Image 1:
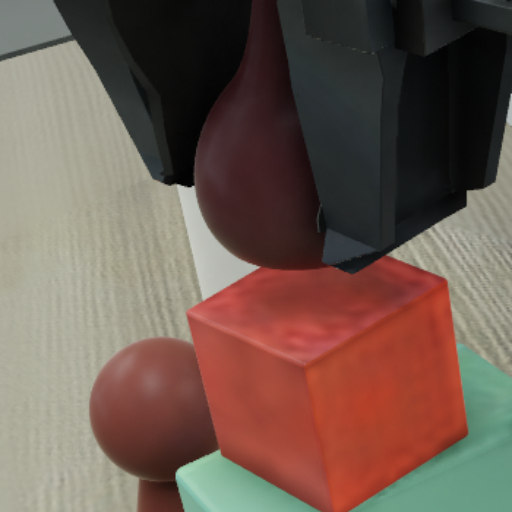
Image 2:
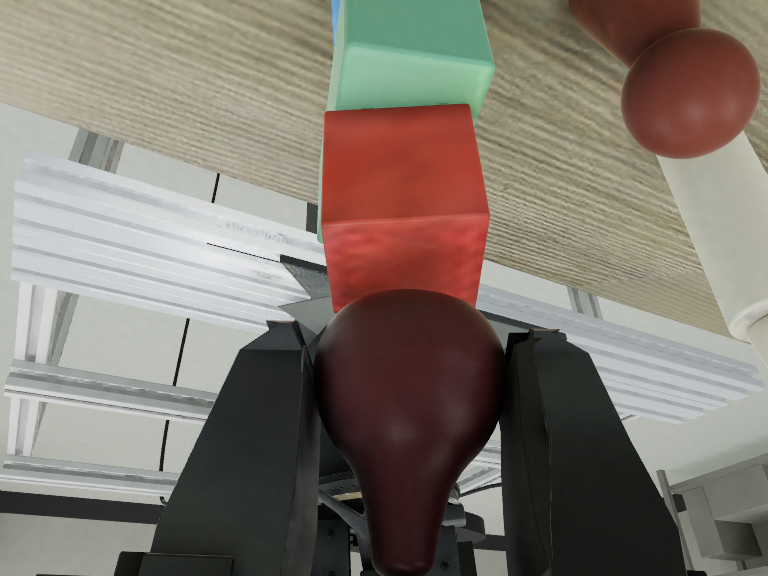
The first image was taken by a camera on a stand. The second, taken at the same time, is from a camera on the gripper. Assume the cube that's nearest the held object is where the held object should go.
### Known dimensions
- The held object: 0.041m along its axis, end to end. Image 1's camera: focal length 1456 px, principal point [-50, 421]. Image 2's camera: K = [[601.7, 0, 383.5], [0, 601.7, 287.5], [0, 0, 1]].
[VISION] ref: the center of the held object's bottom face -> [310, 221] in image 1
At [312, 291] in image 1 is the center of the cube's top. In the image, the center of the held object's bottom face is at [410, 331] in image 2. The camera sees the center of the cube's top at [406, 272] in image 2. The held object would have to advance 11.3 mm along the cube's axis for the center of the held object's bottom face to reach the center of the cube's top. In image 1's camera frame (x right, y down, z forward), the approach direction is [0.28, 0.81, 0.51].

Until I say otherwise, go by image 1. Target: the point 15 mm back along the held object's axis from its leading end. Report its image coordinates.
[301, 133]

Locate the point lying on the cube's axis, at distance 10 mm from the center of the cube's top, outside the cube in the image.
[301, 235]

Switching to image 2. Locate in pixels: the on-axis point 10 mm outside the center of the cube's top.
[409, 318]

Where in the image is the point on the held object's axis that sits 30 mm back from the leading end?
[404, 502]

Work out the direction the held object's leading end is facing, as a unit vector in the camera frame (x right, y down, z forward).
[0.06, -0.83, 0.55]

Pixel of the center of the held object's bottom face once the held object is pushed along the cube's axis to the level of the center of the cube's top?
[407, 279]

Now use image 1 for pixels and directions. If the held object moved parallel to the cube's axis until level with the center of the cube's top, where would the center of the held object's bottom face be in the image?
[322, 285]

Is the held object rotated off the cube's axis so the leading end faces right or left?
Left

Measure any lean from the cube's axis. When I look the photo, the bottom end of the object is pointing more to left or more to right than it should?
left

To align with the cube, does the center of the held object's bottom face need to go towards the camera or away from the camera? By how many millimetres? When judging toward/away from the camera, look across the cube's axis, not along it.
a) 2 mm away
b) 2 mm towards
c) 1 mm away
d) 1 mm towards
b

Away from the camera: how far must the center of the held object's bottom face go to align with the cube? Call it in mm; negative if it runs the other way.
-2

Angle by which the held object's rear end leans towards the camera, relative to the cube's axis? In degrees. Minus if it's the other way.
4

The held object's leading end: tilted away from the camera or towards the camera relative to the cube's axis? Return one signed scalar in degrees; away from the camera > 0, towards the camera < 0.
4

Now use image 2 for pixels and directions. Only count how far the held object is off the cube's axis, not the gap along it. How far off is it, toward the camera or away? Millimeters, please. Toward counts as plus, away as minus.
-2 mm
